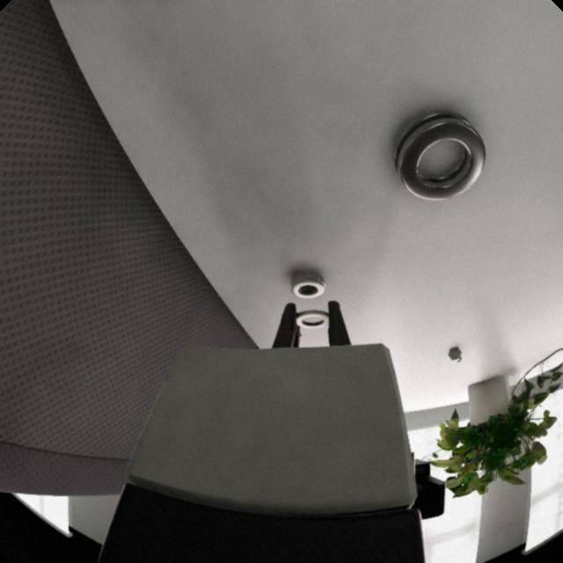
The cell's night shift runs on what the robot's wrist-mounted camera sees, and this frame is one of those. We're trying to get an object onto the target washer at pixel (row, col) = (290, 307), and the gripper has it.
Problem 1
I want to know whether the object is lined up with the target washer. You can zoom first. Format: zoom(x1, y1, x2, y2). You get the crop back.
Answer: zoom(270, 250, 370, 350)
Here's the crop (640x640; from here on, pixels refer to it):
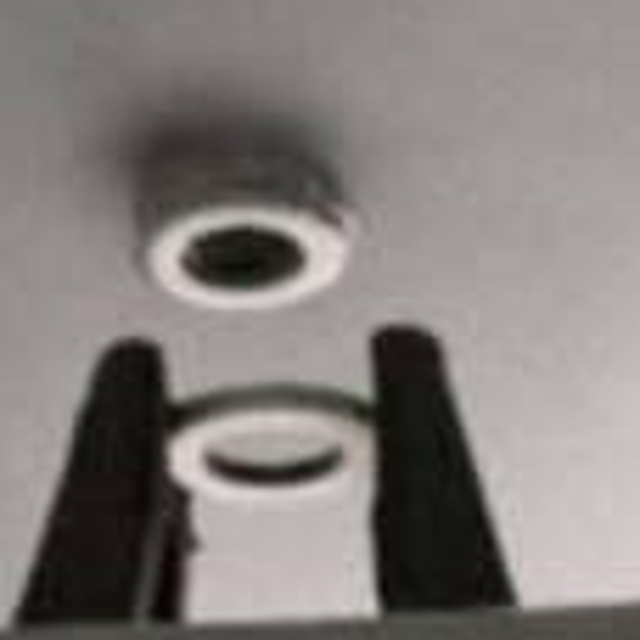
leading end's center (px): [271, 436]
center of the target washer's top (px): [240, 259]
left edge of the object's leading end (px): [149, 438]
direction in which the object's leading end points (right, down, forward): [0.04, -0.85, 0.53]
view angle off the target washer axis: 60 degrees
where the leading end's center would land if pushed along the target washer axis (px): [264, 214]
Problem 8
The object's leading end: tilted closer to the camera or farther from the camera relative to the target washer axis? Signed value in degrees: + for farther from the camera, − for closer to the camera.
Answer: 1
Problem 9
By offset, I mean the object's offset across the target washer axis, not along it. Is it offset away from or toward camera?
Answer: Toward
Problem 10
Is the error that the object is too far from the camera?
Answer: No
